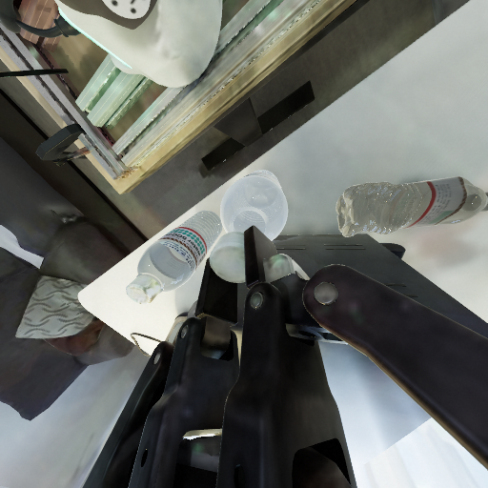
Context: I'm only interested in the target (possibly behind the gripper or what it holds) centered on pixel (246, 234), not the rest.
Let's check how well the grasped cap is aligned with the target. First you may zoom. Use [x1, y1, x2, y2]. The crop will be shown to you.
[190, 180, 290, 280]
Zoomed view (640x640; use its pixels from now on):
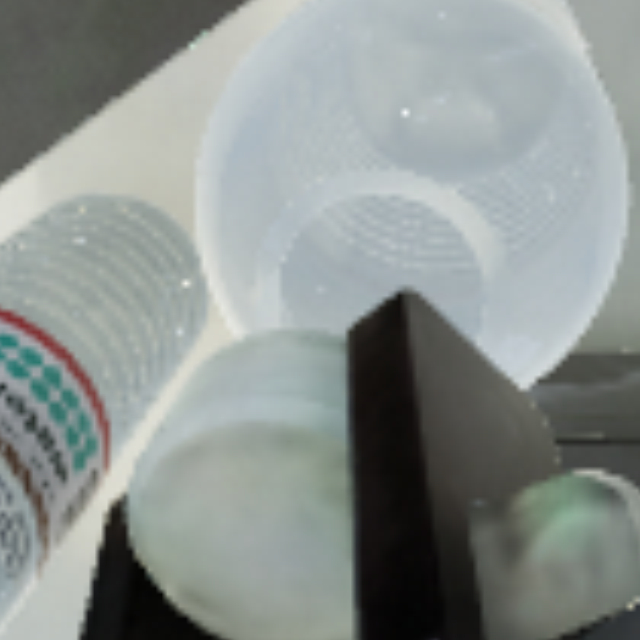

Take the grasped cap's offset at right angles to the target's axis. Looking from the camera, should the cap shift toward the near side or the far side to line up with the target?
Near side
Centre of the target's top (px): [365, 347]
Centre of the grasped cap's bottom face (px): [307, 457]
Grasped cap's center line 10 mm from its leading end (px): [286, 518]
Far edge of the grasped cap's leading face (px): [272, 562]
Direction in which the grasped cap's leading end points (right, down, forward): [0.15, -0.48, 0.86]
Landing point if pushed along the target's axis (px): [330, 394]
